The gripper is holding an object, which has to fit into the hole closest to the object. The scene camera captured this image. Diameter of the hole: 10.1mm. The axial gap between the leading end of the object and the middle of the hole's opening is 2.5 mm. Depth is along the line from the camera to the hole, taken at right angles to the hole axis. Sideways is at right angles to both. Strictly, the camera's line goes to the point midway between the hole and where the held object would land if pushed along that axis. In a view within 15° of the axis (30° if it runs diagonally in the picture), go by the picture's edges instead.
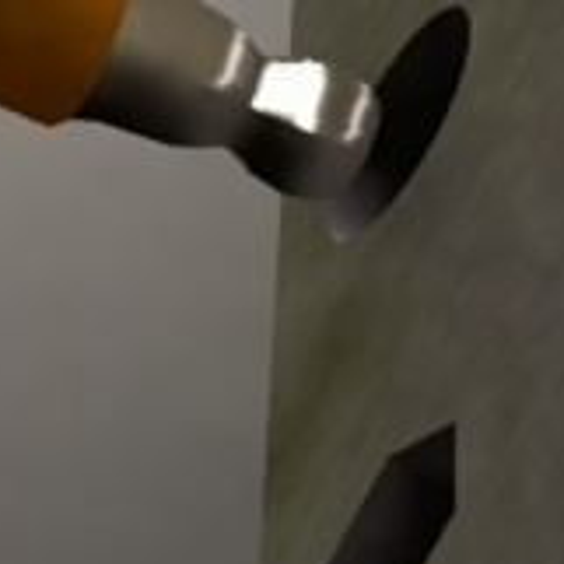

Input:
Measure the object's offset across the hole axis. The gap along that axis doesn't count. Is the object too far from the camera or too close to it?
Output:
Too close to the camera, by 5.0 mm.
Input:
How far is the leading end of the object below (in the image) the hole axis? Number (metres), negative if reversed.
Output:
0.0016
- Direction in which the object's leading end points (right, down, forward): [0.92, 0.34, 0.20]
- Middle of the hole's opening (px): (397, 123)
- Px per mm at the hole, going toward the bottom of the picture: 26.2
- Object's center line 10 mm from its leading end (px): (122, 47)
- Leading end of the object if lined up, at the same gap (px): (345, 95)
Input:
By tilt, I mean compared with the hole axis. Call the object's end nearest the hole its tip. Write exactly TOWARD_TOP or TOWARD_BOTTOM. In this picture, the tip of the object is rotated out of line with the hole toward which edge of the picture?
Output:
TOWARD_TOP
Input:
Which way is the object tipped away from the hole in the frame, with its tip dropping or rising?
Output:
rising
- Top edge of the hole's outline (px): (461, 6)
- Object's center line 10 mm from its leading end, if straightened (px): (135, 29)
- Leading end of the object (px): (358, 149)
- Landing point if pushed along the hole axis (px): (411, 178)
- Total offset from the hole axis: 0.0052 m
